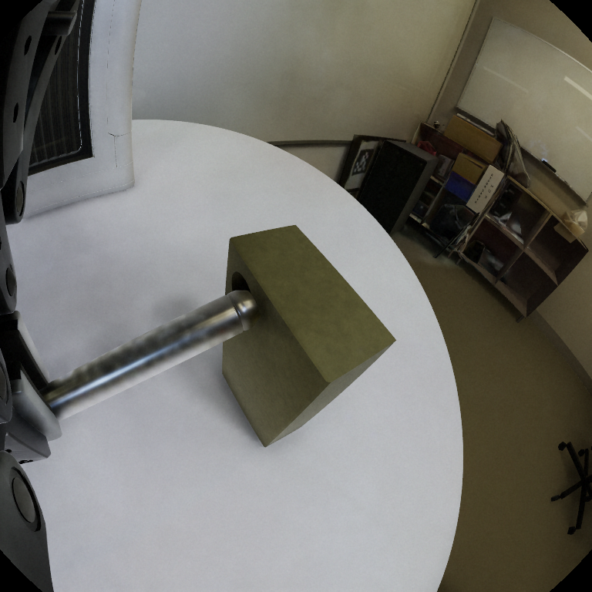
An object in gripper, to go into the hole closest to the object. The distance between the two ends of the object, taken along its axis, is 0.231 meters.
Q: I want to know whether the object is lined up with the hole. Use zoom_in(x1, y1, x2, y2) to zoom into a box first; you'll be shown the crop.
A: zoom_in(130, 190, 340, 400)
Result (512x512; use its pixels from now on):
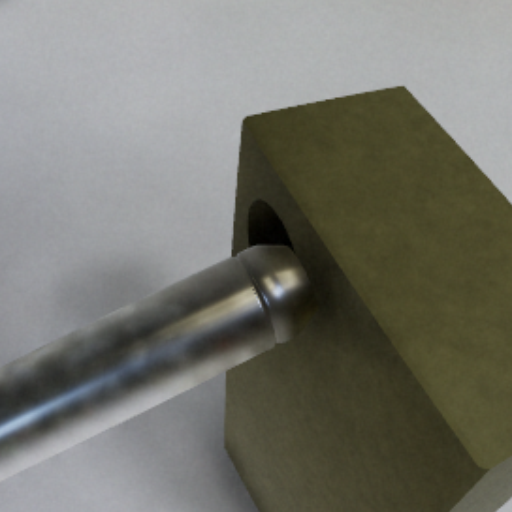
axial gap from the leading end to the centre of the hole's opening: 0.3 mm
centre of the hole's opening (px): (272, 260)
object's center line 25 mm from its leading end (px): (97, 368)
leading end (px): (308, 276)
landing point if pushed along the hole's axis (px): (311, 275)

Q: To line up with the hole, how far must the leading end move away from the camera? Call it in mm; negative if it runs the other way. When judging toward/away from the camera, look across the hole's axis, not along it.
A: 10.4

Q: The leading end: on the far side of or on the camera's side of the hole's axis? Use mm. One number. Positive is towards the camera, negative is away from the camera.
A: 10.4

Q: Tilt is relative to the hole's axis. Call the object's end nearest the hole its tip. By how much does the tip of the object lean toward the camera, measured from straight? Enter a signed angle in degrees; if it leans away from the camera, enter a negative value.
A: 8°

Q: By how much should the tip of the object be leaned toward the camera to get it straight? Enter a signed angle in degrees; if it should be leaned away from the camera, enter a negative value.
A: -8°
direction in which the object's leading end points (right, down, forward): [0.84, -0.38, 0.38]
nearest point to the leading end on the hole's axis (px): (270, 261)
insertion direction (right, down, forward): [0.81, -0.29, 0.51]
